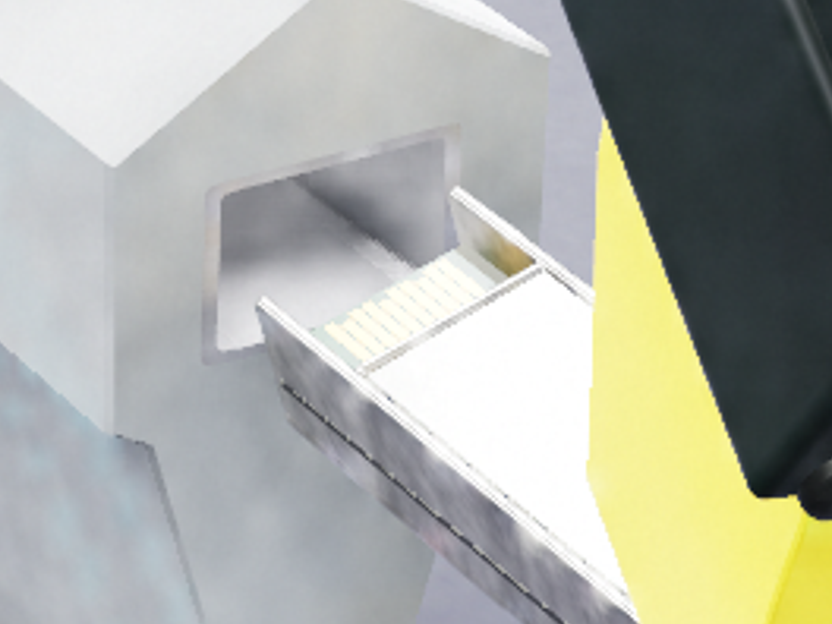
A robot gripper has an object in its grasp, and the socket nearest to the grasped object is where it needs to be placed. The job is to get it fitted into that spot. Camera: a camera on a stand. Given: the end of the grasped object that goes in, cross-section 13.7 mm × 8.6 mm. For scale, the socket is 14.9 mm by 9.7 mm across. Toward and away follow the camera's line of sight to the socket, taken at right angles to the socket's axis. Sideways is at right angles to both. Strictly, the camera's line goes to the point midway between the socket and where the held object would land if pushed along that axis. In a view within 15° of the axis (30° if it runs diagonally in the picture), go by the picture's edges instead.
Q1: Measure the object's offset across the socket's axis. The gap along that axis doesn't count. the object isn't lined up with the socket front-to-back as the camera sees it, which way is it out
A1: forward, toward the camera
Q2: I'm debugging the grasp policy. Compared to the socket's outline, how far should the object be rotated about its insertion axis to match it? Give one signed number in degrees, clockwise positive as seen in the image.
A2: 17°
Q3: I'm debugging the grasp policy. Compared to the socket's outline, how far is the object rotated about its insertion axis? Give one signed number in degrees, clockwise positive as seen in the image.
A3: -17°
